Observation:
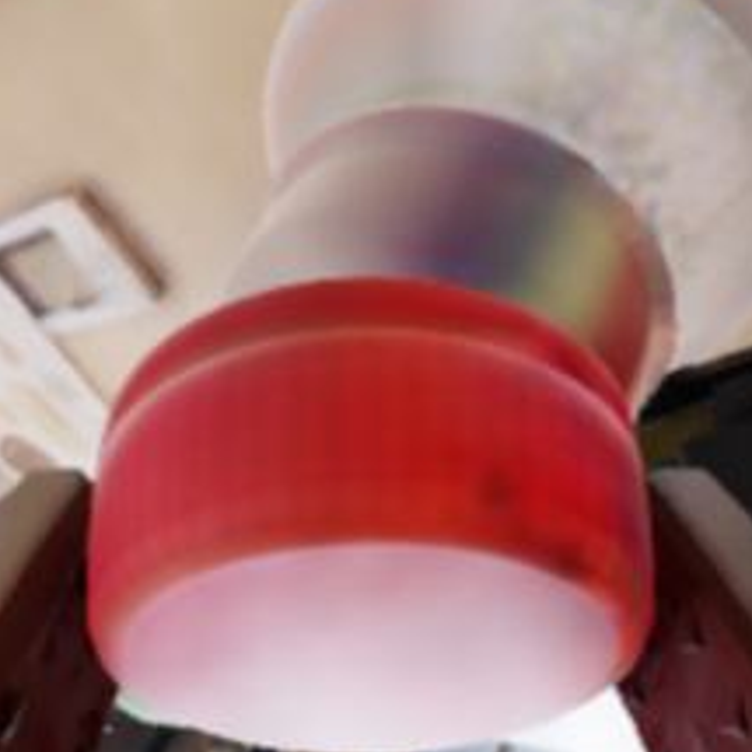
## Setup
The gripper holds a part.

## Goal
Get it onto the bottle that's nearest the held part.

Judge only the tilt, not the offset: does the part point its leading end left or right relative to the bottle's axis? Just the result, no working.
Left
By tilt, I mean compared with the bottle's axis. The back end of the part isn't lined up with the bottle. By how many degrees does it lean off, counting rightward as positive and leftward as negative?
+21°
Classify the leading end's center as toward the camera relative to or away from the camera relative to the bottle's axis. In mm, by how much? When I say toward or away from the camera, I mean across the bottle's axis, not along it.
0.0 mm
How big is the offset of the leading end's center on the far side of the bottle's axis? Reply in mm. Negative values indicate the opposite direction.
0.0
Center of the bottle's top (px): [411, 395]
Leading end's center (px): [368, 469]
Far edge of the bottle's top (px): [362, 495]
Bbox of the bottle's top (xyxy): [217, 223, 623, 528]
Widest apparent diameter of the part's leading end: 525 px
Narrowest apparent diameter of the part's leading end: 321 px
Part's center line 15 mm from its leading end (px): [371, 644]
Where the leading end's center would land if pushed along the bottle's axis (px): [406, 392]
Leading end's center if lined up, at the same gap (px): [373, 472]
